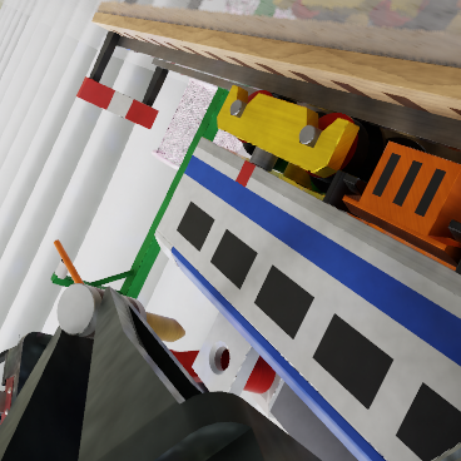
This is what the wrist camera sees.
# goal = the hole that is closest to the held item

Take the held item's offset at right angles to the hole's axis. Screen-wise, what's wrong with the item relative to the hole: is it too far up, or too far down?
It's too far up on the screen.
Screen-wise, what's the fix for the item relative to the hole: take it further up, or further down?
Take it further down on the screen.
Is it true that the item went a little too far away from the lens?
Yes
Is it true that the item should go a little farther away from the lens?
No
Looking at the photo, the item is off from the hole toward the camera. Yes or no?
No
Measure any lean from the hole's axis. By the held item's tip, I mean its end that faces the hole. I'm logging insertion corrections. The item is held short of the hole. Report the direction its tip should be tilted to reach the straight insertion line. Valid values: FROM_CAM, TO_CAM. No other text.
TO_CAM
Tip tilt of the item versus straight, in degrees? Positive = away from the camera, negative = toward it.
+23°
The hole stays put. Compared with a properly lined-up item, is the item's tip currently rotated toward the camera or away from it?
The tip is rotated 23° away from the camera.
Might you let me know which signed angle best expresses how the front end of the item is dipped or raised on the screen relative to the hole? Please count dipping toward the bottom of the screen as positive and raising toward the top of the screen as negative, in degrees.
-2°
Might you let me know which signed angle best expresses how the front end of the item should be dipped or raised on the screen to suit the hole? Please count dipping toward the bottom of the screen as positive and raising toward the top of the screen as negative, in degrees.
+2°
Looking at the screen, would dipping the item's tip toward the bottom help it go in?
Yes
